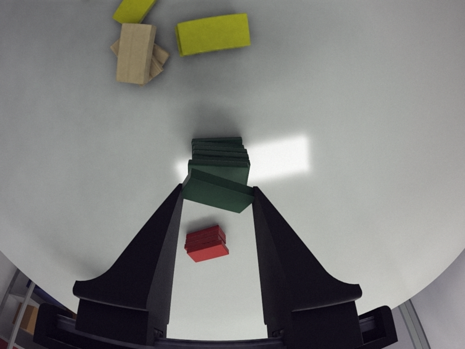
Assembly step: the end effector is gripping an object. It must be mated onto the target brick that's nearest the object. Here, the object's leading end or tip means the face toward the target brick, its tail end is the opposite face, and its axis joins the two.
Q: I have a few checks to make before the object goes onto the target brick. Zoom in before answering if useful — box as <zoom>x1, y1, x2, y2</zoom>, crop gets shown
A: <zoom>170, 110, 290, 230</zoom>
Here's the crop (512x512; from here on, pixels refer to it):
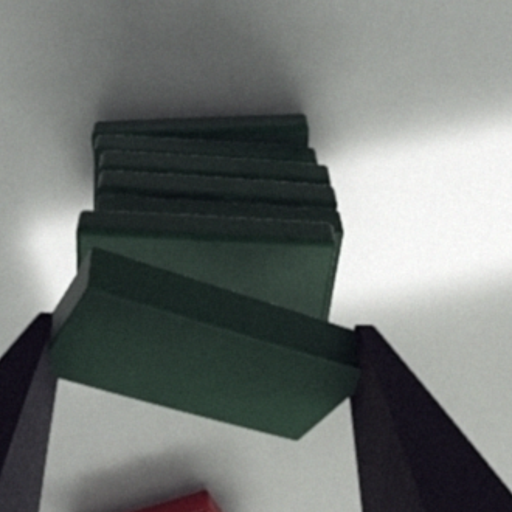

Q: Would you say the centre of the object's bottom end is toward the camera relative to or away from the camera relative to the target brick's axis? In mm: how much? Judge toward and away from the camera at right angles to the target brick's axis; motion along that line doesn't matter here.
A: Toward, 9 mm

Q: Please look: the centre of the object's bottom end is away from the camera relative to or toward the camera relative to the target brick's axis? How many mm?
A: Toward, 9 mm

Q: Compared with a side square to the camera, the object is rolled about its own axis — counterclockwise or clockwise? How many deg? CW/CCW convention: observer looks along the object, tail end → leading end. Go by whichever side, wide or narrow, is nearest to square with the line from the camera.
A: Clockwise, 26°

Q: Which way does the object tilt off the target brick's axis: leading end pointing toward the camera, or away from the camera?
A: Toward

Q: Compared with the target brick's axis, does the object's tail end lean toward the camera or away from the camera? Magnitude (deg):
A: Away, 16°

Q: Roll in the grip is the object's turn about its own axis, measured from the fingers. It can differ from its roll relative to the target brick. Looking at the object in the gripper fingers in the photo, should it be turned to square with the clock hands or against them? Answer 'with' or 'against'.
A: against

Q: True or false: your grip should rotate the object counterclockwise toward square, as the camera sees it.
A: True

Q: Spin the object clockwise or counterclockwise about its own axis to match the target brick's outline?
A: Counterclockwise

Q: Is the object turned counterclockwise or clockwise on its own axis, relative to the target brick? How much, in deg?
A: Clockwise, 23°

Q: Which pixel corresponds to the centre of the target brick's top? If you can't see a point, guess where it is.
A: (202, 290)

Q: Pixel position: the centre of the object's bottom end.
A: (205, 333)

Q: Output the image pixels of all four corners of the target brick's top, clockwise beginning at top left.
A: (73, 228), (339, 242), (321, 347), (75, 335)

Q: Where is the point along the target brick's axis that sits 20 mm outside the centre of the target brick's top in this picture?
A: (202, 369)

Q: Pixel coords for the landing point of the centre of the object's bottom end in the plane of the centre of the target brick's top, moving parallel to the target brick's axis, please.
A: (205, 243)
